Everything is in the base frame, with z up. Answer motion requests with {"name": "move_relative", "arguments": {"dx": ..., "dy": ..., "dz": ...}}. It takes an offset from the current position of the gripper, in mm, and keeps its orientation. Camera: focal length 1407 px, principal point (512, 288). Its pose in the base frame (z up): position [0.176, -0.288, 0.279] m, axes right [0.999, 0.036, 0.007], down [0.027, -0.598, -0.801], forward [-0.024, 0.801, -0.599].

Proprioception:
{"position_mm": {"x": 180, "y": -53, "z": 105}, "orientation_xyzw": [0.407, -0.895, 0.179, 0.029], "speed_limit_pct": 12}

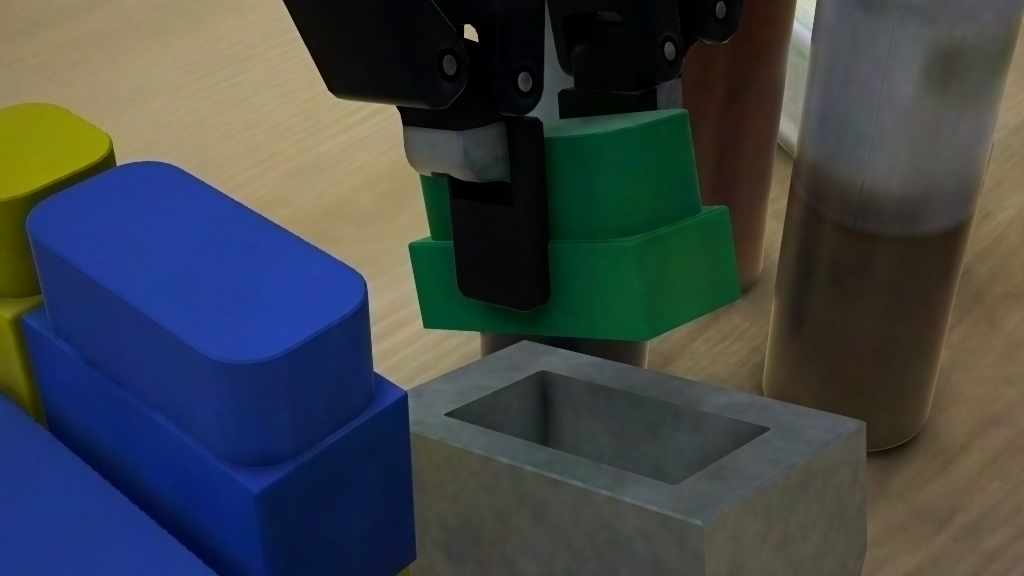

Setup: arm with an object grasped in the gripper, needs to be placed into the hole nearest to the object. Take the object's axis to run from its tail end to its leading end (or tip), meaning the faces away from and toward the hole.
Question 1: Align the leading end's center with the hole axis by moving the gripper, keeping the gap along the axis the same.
{"name": "move_relative", "arguments": {"dx": 4, "dy": 2, "dz": 0}}
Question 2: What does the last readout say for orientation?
[0.407, -0.895, 0.179, 0.029]
